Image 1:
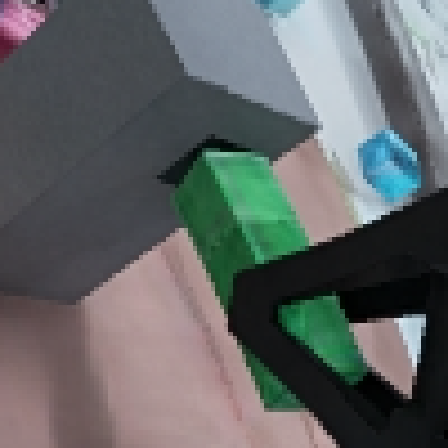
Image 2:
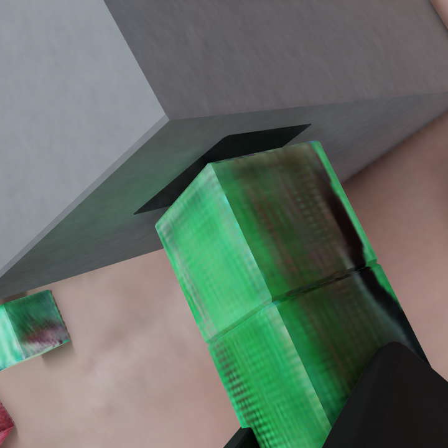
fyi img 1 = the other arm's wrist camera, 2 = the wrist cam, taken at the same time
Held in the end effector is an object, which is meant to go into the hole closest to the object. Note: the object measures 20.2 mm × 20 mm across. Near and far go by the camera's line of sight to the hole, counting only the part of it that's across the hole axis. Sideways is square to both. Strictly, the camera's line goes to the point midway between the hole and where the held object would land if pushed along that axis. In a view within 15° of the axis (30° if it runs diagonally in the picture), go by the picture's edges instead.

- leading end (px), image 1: (217, 176)
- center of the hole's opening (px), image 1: (209, 166)
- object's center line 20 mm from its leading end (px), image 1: (251, 243)
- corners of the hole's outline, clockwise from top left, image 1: (153, 179), (210, 135), (265, 155), (208, 195)
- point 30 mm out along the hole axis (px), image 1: (253, 274)
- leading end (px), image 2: (234, 182)
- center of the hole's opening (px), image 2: (224, 168)
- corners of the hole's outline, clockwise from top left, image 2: (131, 215), (226, 135), (313, 123), (222, 193)
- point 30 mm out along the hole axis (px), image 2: (322, 345)
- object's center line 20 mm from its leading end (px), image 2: (291, 304)
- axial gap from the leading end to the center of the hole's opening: 3 mm
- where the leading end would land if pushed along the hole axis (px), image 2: (225, 165)
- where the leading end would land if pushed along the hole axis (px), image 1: (212, 166)
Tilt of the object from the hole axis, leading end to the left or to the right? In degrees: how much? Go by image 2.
4° right
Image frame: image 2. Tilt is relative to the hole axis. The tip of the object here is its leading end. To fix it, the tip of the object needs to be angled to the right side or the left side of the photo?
It needs to be angled to the left side.
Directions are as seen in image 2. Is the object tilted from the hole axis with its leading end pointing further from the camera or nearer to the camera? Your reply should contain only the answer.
further
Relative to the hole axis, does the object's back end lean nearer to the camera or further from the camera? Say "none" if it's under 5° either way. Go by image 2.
none
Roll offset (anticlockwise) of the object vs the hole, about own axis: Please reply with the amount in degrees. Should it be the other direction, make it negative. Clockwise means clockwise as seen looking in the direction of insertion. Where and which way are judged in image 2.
17
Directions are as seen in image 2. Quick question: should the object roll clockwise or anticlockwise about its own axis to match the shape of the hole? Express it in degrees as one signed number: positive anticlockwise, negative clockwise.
-17
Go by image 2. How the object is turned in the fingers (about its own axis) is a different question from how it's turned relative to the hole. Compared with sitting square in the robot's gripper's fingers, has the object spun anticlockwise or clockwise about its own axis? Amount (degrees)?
18° anticlockwise
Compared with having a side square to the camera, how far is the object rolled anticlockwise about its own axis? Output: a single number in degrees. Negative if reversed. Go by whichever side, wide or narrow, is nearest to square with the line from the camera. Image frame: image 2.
-36
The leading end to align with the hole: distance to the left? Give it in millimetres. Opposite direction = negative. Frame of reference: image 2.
0
